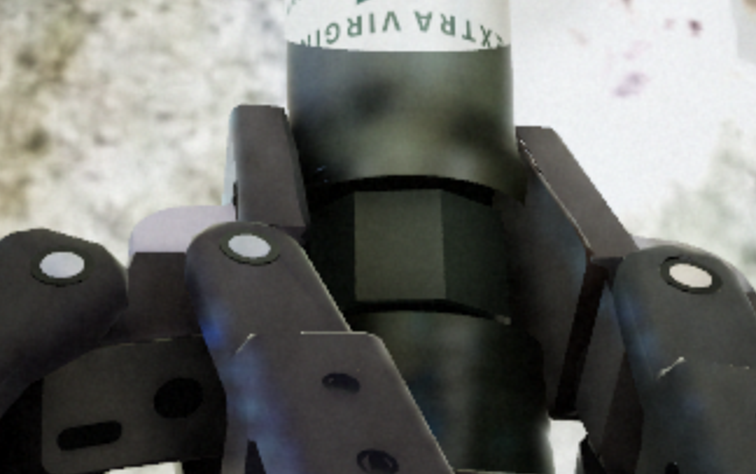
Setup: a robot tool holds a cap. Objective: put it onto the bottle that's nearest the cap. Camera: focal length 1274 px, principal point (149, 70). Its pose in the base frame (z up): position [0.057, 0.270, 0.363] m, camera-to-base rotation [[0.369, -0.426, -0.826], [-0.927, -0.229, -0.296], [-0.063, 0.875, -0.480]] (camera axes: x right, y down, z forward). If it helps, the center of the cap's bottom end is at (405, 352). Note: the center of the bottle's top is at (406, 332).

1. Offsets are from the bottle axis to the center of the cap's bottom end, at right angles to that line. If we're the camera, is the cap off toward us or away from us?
toward us
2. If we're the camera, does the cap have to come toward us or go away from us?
away from us
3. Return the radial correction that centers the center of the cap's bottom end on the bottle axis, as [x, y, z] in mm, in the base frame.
[-2.5, -1.8, 0.0]
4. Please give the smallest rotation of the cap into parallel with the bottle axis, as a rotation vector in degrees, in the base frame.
[0, 0, 0]
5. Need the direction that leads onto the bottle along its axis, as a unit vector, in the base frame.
[0.00, 0.00, -1.00]
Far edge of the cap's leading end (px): (407, 387)
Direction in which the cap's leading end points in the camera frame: [0.06, -0.88, 0.48]
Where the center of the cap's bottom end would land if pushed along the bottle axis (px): (404, 324)
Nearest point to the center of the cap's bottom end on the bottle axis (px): (407, 360)
